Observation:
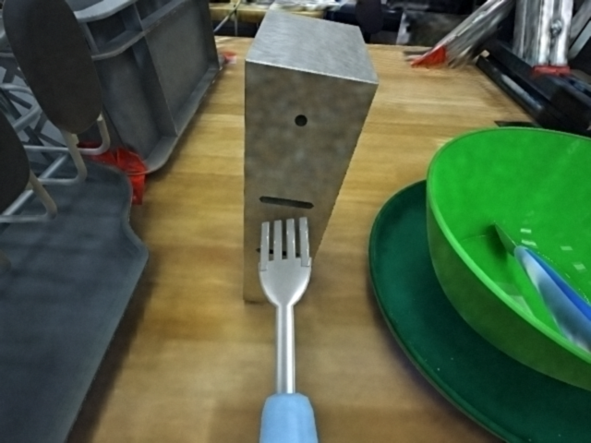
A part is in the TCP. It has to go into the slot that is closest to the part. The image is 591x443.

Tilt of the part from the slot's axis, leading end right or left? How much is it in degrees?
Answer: 5° left
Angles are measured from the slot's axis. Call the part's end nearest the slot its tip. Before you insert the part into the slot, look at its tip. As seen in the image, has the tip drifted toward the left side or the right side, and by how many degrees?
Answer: The left side, 5 degrees
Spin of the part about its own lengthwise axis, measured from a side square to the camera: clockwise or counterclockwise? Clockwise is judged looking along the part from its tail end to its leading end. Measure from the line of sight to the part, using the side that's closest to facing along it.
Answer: Counterclockwise
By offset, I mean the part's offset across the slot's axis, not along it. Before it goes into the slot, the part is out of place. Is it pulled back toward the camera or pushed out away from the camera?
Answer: Pushed out
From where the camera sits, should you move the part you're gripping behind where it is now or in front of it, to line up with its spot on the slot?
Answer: In front
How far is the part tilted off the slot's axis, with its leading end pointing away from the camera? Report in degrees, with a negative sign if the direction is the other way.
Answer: -10
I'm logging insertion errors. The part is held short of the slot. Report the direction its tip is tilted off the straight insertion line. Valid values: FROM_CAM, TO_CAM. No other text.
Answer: TO_CAM
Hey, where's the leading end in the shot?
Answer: (284, 219)
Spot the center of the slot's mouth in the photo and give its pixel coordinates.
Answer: (286, 202)
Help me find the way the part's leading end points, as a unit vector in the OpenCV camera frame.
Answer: [-0.03, -0.86, 0.52]
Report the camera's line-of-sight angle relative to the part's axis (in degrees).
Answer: 59
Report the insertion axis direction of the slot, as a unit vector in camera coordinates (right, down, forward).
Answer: [0.05, -0.75, 0.66]
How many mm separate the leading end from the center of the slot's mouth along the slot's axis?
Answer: 3.9 mm
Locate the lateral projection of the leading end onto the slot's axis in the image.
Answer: (285, 210)
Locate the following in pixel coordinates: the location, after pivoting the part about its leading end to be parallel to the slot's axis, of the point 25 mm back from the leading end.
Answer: (278, 278)
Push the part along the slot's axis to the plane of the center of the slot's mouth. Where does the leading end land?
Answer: (285, 212)
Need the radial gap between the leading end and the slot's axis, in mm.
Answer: 5.4
